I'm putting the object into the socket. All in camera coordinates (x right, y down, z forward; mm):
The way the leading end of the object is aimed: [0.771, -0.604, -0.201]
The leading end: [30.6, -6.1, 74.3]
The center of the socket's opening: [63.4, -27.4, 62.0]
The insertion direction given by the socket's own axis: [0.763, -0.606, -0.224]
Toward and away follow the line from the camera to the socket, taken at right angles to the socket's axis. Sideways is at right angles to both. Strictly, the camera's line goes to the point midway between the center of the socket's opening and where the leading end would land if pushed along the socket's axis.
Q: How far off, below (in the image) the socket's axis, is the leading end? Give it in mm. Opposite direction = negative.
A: -4.3
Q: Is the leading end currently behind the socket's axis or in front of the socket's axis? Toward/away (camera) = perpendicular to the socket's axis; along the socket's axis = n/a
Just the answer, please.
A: Behind
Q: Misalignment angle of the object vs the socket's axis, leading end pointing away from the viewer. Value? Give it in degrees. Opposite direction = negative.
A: 1
